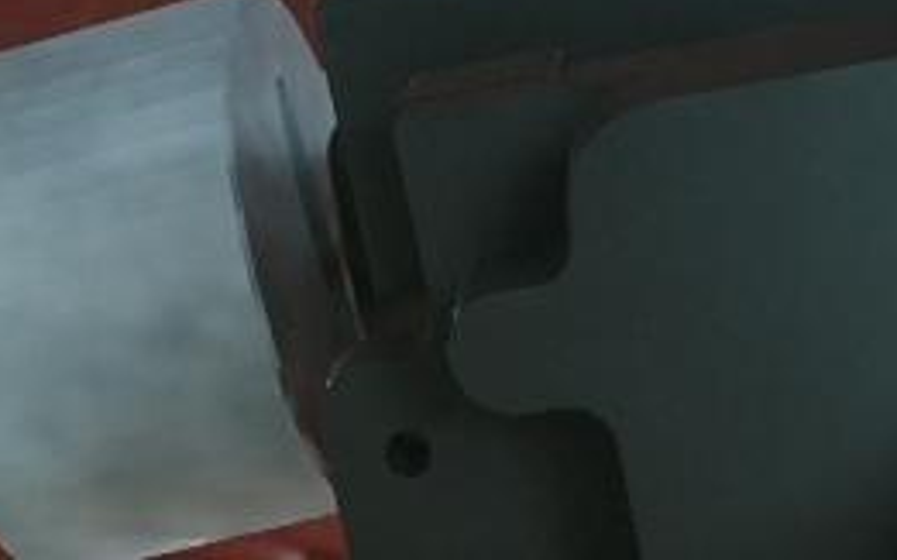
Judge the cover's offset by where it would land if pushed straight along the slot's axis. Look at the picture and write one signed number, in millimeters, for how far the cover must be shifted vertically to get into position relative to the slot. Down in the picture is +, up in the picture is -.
-6.0 mm
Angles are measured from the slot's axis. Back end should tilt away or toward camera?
toward
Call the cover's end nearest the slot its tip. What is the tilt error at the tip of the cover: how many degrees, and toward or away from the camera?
8.8° toward the camera
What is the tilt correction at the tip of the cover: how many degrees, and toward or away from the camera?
8.8° away from the camera
